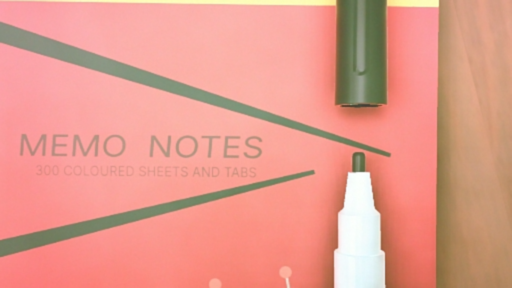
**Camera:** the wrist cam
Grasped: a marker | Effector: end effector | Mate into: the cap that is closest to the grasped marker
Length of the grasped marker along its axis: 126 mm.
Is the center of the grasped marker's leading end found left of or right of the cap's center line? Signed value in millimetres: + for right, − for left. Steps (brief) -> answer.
Leading end at (358, 151), cap at (360, 105)
Gap along the axis ≈ 13.3 mm
Pushed straight in, it lands at (359, 106)
Its miss has a component of 1.8 px left
Scale that way ≈ 3.52 px/mm
Offset = 1.8 / 3.52 = 0.5 mm
Final answer: -0.5

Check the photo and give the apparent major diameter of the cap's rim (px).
43

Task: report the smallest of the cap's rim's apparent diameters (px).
3

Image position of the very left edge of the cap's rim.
(339, 106)

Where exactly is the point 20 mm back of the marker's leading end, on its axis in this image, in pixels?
(359, 220)

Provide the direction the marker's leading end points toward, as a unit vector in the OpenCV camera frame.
[0.00, -1.00, 0.01]
